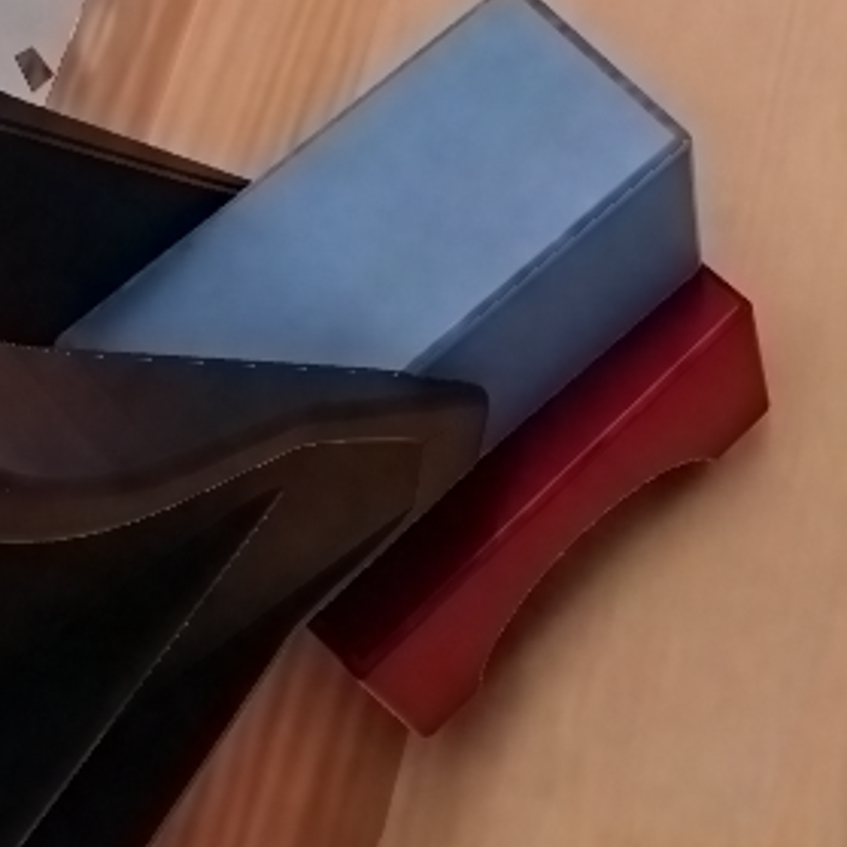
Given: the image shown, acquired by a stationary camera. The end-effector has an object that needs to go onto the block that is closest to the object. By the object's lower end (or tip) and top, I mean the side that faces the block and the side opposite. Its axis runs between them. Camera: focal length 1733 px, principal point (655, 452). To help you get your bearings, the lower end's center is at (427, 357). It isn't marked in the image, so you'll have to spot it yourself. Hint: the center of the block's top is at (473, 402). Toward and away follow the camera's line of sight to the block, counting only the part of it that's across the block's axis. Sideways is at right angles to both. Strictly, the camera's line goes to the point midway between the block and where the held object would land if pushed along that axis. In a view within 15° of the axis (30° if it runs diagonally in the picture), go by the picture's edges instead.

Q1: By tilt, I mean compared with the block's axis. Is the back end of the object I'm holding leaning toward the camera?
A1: Yes.

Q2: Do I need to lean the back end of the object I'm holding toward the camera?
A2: No.

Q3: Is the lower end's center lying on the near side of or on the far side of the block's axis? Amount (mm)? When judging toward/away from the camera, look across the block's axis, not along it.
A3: far side, 6.9 mm

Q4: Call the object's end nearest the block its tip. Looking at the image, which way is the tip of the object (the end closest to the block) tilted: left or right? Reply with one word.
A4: left

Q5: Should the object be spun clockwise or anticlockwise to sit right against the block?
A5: anticlockwise

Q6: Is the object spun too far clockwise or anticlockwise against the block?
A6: clockwise

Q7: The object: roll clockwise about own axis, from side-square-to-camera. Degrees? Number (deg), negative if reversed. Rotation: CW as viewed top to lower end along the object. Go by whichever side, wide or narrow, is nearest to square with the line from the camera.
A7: -18

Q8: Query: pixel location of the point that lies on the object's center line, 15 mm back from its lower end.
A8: (400, 297)

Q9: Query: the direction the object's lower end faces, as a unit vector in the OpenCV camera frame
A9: [0.07, 0.36, 0.93]

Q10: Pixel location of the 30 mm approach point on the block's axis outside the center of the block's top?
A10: (401, 273)

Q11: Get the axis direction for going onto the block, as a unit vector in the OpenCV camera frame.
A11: [0.13, 0.38, 0.91]

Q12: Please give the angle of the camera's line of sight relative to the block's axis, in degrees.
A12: 28°

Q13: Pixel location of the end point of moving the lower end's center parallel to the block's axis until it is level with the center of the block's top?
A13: (431, 364)
